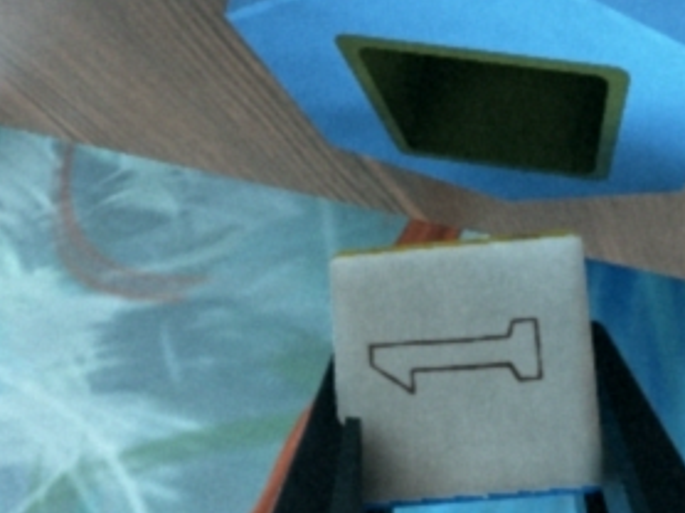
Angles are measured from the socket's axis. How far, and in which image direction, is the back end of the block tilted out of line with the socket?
14° to the right
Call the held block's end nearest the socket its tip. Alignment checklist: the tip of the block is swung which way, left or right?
left
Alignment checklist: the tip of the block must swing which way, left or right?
right
